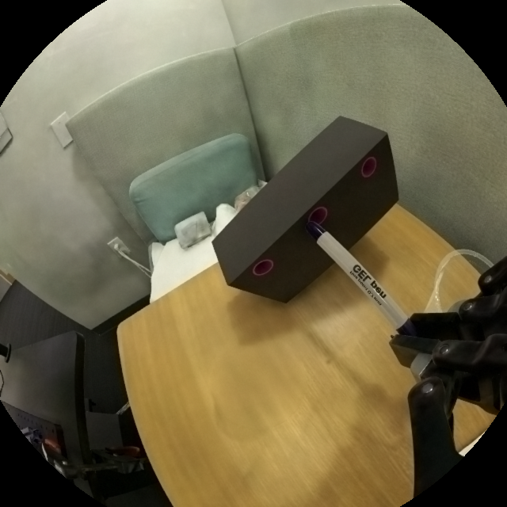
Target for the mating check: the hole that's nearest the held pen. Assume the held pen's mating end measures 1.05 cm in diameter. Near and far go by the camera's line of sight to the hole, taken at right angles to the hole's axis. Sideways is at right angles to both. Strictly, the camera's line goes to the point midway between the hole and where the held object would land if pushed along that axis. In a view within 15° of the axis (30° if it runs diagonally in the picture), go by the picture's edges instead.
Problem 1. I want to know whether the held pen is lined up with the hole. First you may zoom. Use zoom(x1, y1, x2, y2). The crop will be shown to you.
zoom(260, 180, 360, 280)
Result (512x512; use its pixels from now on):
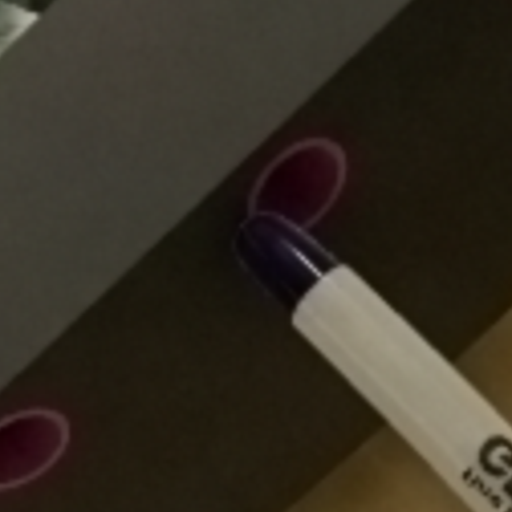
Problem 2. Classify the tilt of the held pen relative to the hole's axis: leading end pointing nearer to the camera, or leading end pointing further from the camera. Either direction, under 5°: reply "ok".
nearer
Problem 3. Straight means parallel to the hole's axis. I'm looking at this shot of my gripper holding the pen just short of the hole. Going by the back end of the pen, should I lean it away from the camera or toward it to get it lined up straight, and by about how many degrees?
Toward the camera, 14°
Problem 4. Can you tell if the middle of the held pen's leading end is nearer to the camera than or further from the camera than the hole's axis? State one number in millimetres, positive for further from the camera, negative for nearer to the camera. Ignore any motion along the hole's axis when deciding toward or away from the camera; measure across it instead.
-4.7
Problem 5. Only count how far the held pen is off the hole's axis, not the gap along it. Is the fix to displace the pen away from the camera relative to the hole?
Yes
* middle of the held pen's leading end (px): (247, 226)
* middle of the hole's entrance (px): (298, 190)
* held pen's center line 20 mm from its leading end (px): (349, 325)
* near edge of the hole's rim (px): (276, 166)
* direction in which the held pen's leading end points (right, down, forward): [-0.55, -0.69, 0.47]
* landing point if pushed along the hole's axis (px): (239, 218)
